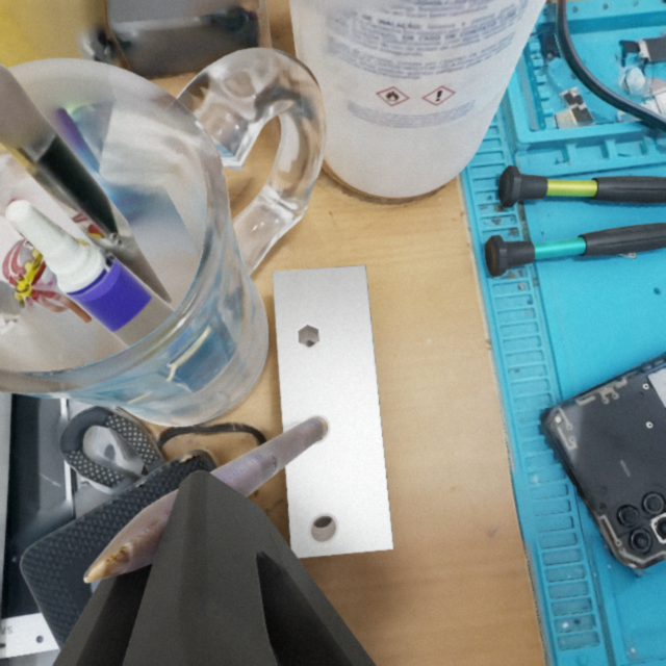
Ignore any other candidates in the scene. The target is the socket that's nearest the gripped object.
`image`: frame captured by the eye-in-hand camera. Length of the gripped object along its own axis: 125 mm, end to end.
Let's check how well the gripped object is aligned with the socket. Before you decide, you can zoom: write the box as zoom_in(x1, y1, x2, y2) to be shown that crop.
zoom_in(260, 360, 370, 470)
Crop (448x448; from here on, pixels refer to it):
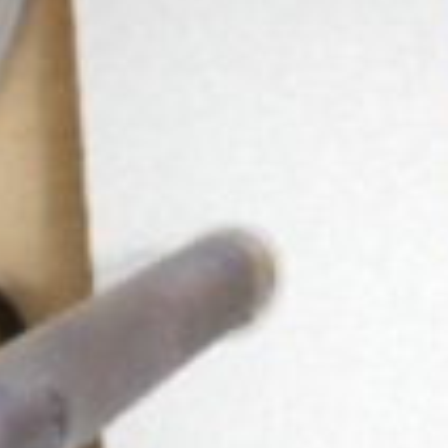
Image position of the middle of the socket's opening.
(226, 282)
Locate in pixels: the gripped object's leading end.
(228, 276)
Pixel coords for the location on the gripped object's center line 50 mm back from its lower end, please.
(65, 384)
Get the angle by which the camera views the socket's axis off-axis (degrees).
1.1°
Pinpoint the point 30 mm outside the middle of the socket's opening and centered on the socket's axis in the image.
(227, 274)
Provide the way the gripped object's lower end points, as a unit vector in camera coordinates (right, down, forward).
[0.16, 0.04, 0.99]
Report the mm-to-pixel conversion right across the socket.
11.7
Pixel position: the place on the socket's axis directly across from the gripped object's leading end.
(227, 278)
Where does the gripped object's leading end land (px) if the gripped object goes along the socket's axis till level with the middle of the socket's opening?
(228, 280)
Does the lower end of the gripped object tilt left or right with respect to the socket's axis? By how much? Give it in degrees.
Right, 10.8°
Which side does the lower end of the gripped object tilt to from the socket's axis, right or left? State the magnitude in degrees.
Right, 10.8°
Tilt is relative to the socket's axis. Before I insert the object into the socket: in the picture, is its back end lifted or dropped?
Dropped
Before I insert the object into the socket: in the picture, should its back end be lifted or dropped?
Lifted
